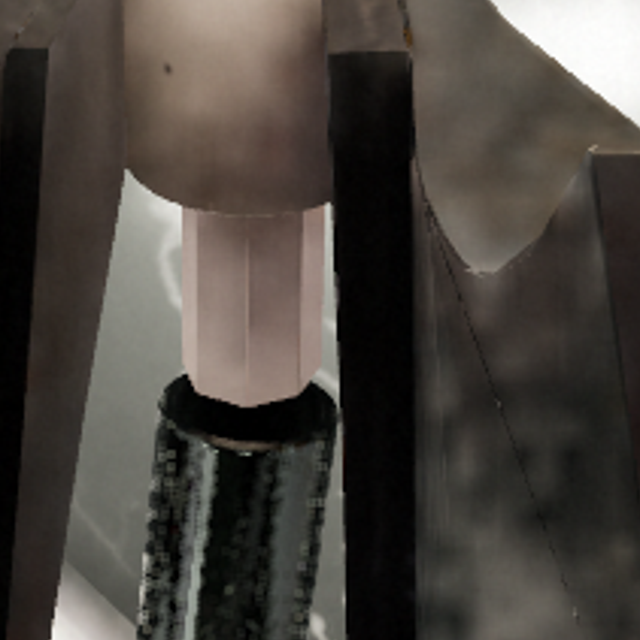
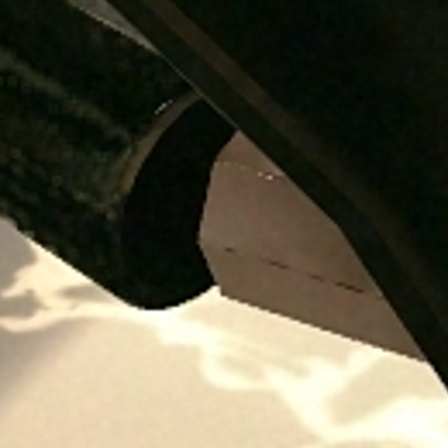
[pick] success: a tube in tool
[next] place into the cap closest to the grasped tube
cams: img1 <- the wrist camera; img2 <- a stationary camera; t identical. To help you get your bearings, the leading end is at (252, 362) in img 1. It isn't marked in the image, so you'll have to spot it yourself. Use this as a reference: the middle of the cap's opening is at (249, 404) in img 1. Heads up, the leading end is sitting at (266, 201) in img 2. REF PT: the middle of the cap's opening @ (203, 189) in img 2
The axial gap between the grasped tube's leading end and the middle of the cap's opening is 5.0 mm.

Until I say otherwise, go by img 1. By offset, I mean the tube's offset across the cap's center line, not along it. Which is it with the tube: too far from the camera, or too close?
Too close to the camera, 2 mm.
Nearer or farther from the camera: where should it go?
farther
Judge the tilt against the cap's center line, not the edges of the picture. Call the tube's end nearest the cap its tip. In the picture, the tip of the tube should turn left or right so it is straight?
left
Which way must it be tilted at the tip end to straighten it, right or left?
left
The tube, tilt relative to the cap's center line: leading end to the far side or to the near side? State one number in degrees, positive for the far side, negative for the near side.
+10.9
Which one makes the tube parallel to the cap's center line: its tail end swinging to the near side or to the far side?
far side
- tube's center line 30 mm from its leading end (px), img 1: (254, 78)
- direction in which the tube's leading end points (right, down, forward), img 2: [-0.73, -0.25, 0.64]
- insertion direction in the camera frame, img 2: [-0.67, -0.44, 0.60]
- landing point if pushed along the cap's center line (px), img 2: (208, 166)
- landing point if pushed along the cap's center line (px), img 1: (246, 412)
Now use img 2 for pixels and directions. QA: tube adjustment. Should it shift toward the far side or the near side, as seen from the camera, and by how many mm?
Far side, 1 mm
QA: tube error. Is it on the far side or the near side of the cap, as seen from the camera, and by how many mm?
Near side, 1 mm
